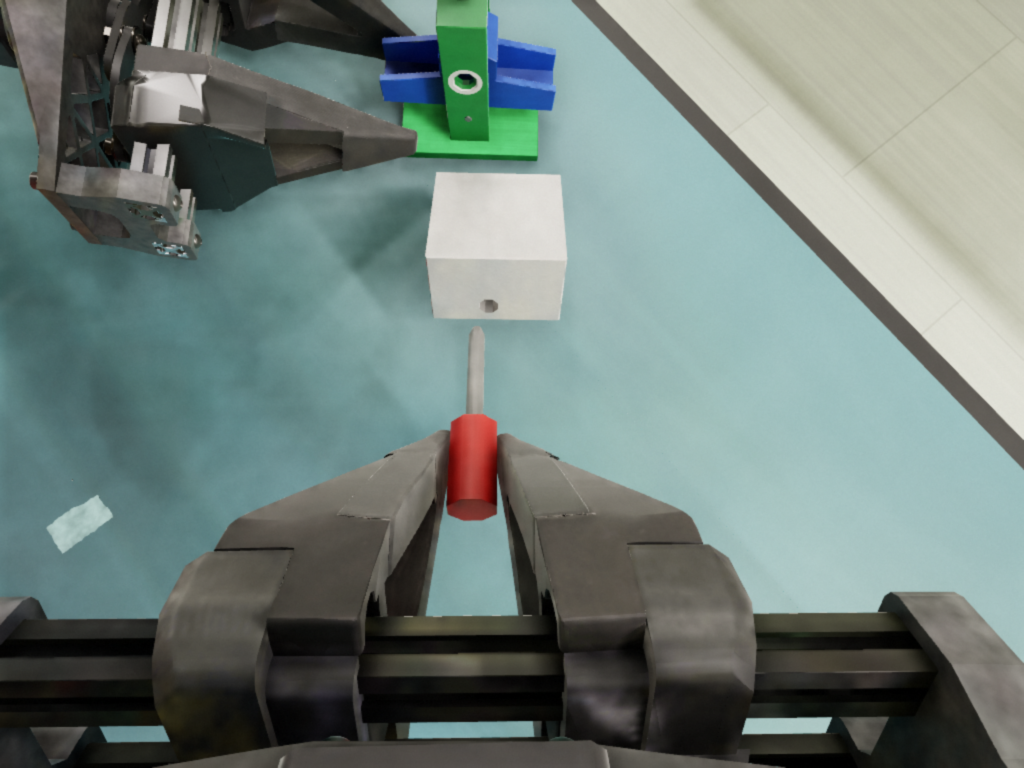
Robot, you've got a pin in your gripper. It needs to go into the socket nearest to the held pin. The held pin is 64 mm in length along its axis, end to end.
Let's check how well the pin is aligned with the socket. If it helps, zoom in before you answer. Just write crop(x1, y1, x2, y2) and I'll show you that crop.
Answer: crop(400, 240, 560, 400)
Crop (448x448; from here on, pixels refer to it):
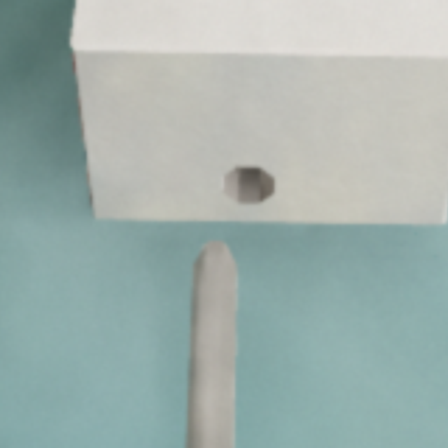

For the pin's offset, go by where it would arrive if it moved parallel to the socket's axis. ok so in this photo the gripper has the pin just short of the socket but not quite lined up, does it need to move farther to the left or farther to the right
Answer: farther to the right

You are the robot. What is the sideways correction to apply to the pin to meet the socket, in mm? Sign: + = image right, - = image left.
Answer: +3.6 mm

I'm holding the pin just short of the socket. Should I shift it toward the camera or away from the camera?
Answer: I should shift it away from the camera.

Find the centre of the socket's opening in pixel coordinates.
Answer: (248,185)

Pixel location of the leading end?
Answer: (215,245)

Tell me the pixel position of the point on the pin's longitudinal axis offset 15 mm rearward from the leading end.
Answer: (212,346)

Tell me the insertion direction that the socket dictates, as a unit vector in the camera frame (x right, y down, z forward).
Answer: [0.00, -0.80, 0.60]
